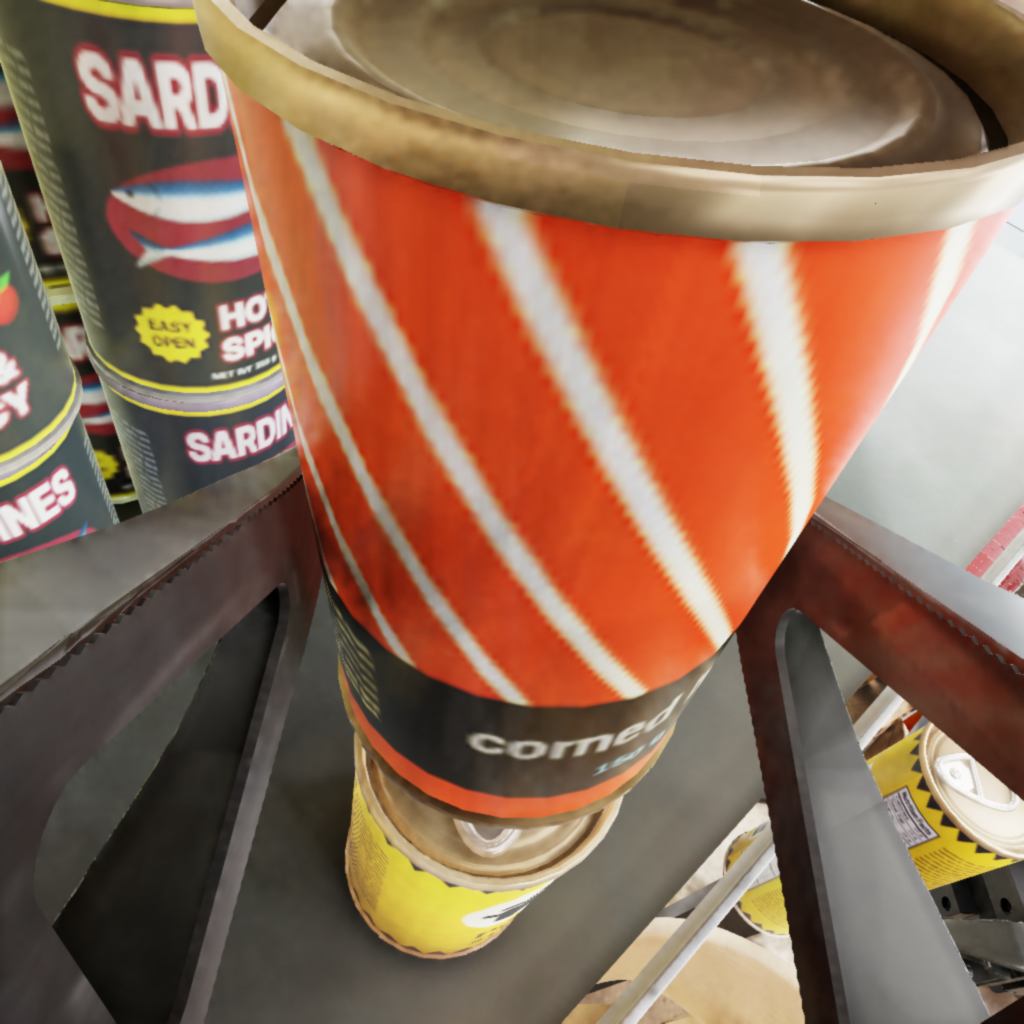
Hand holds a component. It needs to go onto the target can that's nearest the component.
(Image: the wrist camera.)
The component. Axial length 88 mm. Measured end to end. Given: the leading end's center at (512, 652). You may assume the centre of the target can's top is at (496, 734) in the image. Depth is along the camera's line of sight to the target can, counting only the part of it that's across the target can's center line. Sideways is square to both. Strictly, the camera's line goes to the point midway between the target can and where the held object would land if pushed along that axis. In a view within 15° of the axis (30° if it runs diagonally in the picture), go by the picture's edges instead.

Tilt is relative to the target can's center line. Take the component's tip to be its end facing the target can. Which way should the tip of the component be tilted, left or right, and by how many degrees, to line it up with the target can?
Left, 6 degrees
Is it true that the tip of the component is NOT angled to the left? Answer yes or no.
yes
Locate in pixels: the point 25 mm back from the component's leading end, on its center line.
(530, 560)
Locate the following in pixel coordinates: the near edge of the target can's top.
(434, 874)
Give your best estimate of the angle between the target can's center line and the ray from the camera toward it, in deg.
24
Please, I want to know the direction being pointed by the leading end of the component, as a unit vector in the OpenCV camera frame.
[-0.09, 0.63, 0.77]
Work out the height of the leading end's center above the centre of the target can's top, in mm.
32.8
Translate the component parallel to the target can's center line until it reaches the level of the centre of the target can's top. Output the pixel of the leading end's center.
(478, 731)
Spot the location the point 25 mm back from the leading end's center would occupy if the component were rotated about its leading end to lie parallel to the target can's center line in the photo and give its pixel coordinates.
(550, 562)
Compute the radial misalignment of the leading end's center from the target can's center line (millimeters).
3.5
